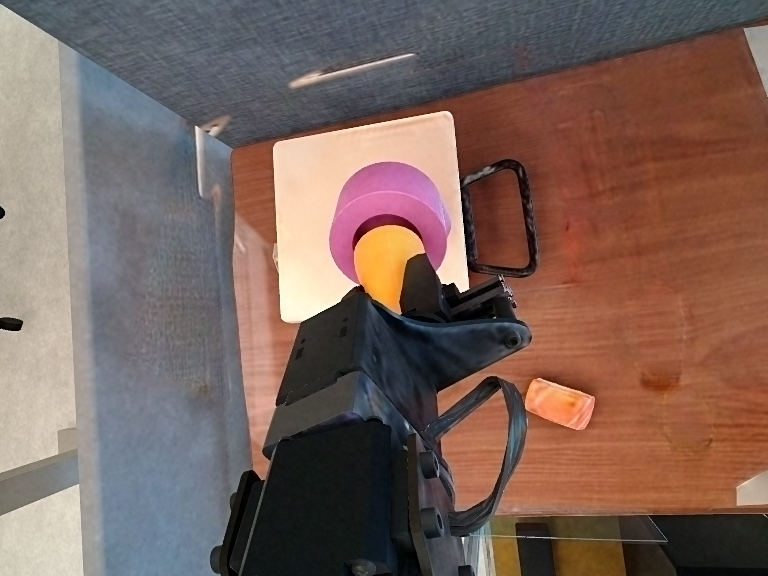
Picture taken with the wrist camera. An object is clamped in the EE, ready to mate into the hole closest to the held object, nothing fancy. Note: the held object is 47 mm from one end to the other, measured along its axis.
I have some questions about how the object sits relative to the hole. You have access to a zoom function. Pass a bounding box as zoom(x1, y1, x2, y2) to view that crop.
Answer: zoom(300, 180, 460, 340)
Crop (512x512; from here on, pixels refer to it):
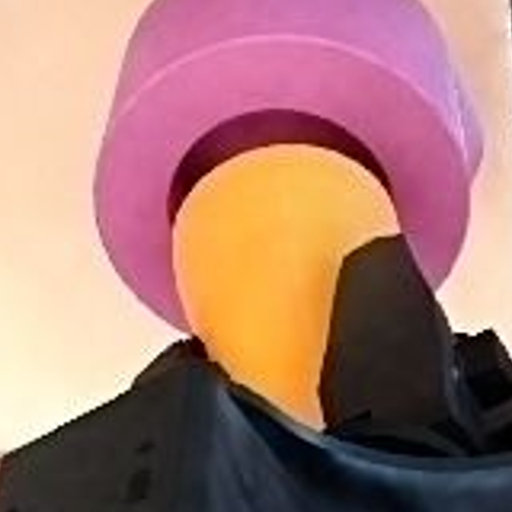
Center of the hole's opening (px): (281, 211)
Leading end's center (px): (285, 232)
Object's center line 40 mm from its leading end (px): (317, 412)
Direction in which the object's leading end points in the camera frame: [-0.11, -0.70, 0.71]
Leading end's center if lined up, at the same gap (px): (280, 232)
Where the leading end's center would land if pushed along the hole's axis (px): (285, 211)
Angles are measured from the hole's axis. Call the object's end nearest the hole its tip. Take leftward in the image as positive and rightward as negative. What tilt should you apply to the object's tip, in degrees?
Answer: -8°
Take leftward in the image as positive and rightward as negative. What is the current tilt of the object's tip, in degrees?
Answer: 8°
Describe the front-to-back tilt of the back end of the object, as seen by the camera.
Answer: Leaning away from the camera
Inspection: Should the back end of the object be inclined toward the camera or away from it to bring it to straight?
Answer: The back end should be inclined 7° toward the camera.
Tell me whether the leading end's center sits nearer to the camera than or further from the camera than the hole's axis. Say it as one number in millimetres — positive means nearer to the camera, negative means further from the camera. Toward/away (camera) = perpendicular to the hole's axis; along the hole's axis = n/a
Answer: 0
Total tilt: 11°
